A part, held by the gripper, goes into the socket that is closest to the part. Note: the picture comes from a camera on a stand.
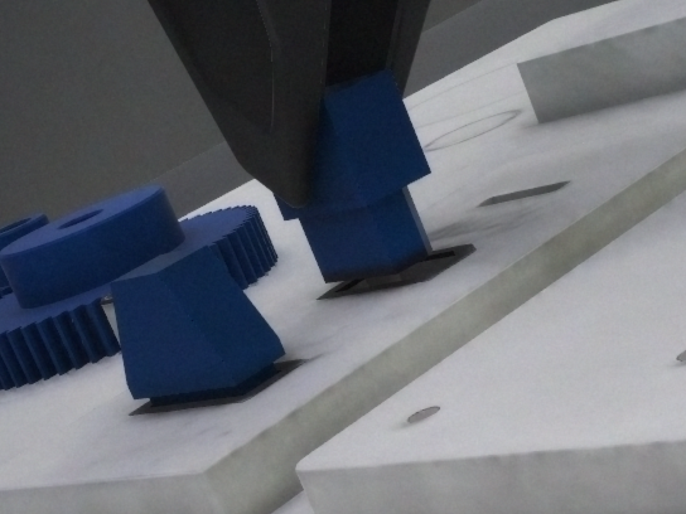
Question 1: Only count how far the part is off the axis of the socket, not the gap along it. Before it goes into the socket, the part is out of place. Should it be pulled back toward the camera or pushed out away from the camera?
Pushed out

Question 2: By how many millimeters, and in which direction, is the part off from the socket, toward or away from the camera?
2 mm toward the camera

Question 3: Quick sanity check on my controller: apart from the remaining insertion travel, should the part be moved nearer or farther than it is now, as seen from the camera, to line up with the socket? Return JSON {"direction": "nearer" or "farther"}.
{"direction": "farther"}

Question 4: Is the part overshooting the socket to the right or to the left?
left

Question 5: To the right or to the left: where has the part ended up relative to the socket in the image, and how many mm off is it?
To the left, 2 mm
